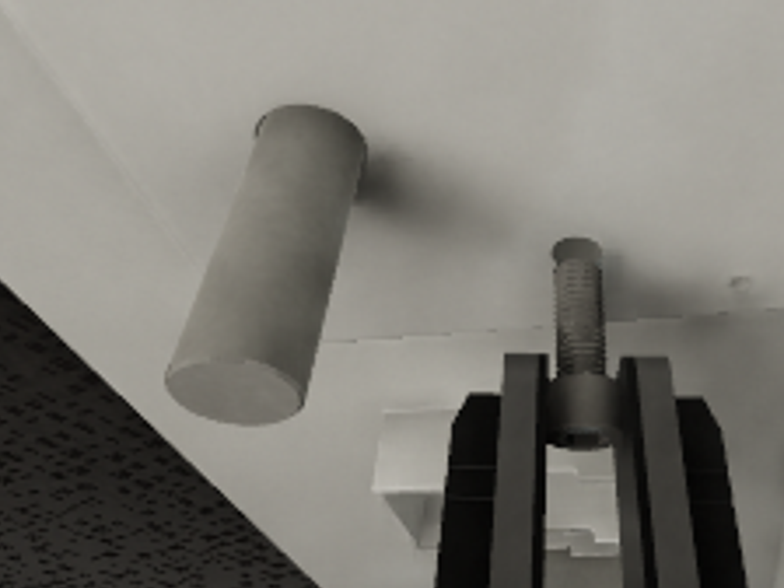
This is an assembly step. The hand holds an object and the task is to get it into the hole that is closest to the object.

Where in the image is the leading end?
[577, 270]

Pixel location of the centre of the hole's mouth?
[576, 253]

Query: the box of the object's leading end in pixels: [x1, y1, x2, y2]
[553, 258, 601, 280]

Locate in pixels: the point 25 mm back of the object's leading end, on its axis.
[583, 417]

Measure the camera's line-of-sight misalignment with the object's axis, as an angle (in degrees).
63°

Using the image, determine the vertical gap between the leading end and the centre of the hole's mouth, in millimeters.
5.1 mm

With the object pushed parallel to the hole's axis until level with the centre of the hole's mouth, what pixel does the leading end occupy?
[576, 246]

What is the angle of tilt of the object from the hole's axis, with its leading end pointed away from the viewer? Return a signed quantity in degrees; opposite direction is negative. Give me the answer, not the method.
-9

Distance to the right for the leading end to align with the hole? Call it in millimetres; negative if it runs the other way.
-0.1

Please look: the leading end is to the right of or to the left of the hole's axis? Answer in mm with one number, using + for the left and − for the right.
-0.1

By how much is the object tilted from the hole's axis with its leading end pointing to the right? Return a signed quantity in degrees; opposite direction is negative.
0

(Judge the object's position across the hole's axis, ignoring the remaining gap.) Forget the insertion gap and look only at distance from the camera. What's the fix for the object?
Move it away from the camera.
